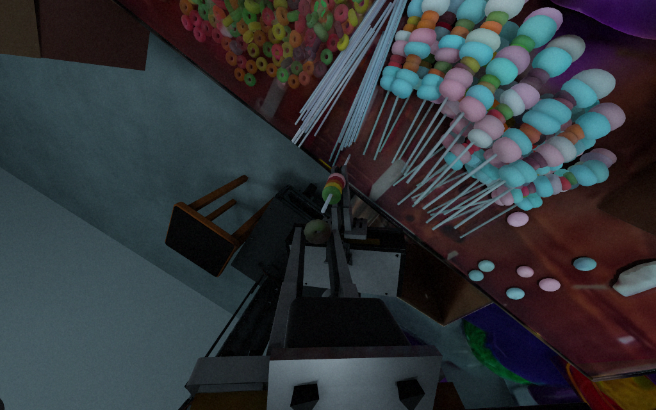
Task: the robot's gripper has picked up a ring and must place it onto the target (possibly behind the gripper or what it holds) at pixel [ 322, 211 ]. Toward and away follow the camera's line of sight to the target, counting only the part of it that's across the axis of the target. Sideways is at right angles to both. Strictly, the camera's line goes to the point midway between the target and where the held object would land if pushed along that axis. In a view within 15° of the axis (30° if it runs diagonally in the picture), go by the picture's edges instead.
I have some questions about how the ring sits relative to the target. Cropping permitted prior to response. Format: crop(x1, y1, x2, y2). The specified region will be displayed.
crop(260, 180, 360, 280)
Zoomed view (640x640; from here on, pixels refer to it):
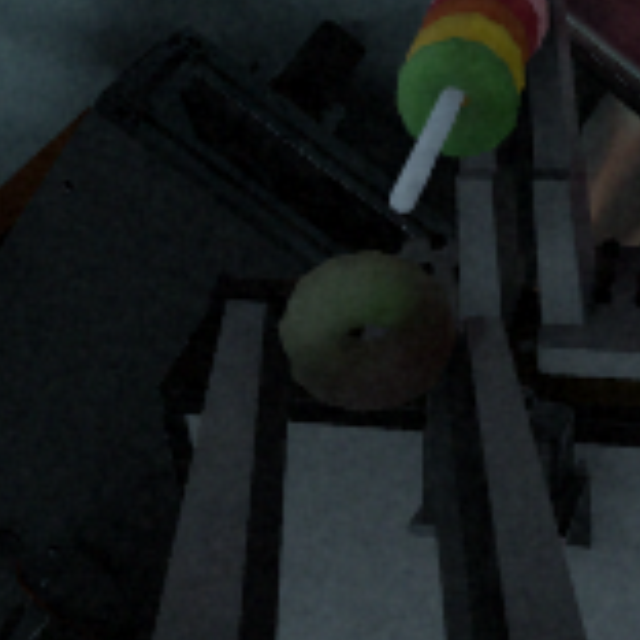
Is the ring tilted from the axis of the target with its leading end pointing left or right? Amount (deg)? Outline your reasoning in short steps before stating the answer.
Leading end at (367, 308)
10 mm back along its center line: (369, 372)
If it were straight, that would be at (339, 366)
The difference has a component of 29.4 px right
At about 10.05 px/mm, that's 29.4 / 10.05 = 2.9 mm
Its rear end leans asin(2.9 / 10) = 17° that way, so its leading end points left
Answer: Left, 17 degrees
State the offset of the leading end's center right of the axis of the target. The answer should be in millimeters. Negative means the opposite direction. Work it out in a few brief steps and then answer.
Leading end at (367, 308), target at (400, 202)
Gap along the axis ≈ 22.3 mm
Pushed straight on, it lands at (418, 204)
Its miss has a component of 16.6 px right
Scale that way ≈ 8.18 px/mm
Offset = 16.6 / 8.18 = 2.0 mm
Answer: +2.0
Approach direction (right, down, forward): [0.23, -0.47, 0.85]
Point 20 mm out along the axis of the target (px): (353, 294)
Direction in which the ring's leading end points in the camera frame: [-0.06, -0.53, 0.85]
